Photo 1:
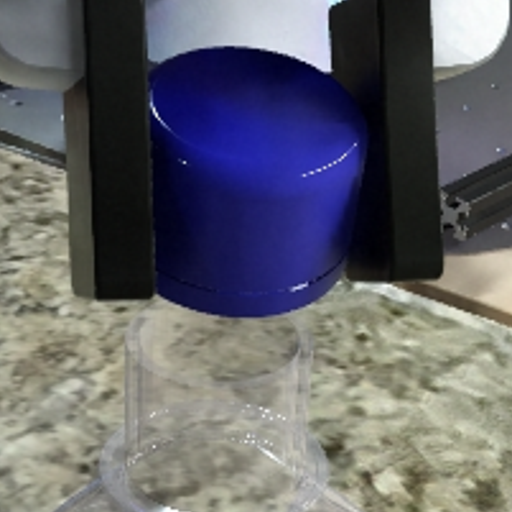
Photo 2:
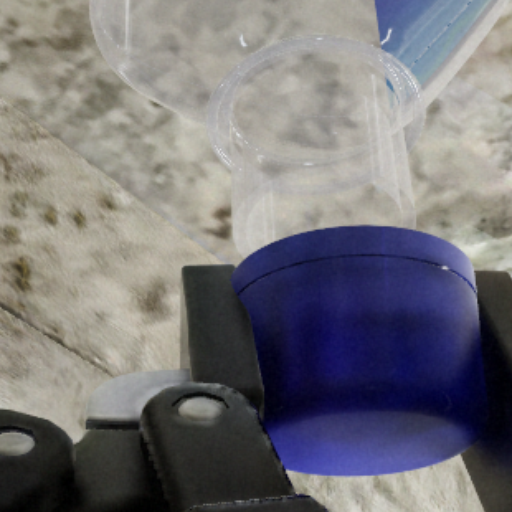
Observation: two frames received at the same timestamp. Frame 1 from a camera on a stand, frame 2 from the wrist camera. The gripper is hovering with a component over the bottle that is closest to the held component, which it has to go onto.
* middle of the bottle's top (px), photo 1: [219, 337]
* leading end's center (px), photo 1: [232, 240]
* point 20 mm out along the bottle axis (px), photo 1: [225, 203]
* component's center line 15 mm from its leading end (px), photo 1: [244, 149]
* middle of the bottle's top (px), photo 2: [323, 228]
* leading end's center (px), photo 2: [350, 281]
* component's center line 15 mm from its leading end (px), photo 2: [358, 391]
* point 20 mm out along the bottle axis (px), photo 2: [333, 348]
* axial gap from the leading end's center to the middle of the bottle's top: 12 mm
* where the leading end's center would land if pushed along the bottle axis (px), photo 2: [343, 209]
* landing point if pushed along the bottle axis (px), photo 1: [228, 320]
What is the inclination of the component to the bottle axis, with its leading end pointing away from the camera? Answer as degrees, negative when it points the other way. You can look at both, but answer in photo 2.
-12
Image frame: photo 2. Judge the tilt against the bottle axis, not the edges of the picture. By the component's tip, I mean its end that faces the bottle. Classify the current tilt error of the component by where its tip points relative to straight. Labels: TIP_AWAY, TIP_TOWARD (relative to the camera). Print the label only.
TIP_TOWARD
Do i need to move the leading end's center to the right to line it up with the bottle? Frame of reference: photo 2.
no
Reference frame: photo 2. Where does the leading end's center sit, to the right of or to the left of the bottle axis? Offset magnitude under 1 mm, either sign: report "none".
right
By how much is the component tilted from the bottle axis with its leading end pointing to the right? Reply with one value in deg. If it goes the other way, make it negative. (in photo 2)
+1
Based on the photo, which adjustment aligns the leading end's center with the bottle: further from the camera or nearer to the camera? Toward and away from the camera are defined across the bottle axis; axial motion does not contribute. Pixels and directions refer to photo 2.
further
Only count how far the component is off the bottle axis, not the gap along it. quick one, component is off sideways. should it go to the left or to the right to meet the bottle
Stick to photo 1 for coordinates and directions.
to the left
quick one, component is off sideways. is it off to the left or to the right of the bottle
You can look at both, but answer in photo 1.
to the right
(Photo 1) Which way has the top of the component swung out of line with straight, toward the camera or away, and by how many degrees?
Toward the camera, 12°
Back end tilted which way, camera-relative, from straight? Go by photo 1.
Toward the camera.
